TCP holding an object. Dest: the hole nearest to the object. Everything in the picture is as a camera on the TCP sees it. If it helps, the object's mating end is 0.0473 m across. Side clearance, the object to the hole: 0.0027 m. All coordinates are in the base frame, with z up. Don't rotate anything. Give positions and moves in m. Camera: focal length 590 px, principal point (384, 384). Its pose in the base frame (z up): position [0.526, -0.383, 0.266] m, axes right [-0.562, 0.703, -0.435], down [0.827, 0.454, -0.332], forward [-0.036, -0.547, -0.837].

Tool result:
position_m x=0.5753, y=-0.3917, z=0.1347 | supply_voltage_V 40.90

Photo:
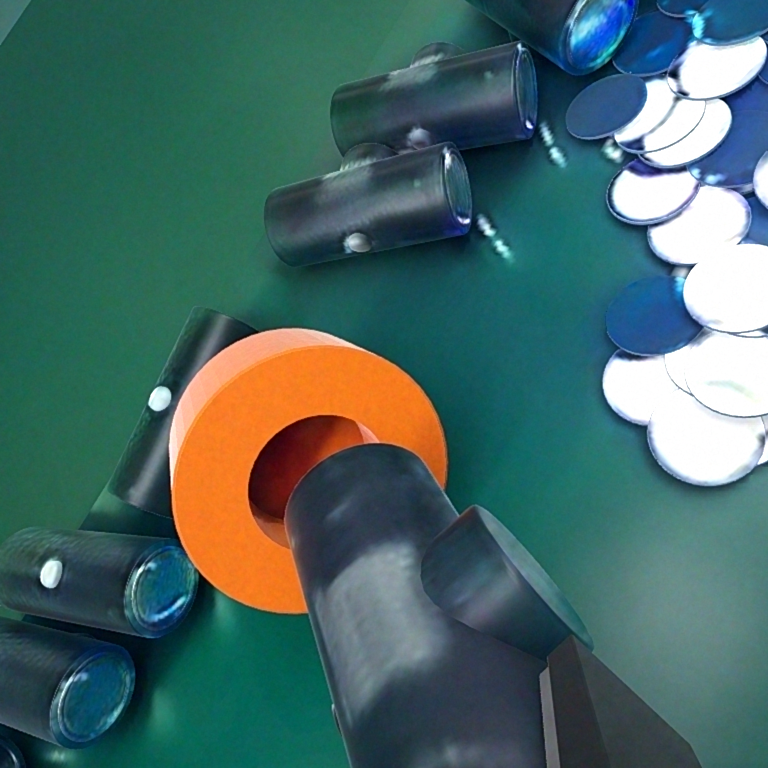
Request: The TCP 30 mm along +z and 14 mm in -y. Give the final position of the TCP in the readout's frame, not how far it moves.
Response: x=0.5753, y=-0.4057, z=0.1647
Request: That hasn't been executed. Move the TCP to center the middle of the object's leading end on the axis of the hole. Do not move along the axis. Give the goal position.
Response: x=0.5826, y=-0.3907, z=0.1332
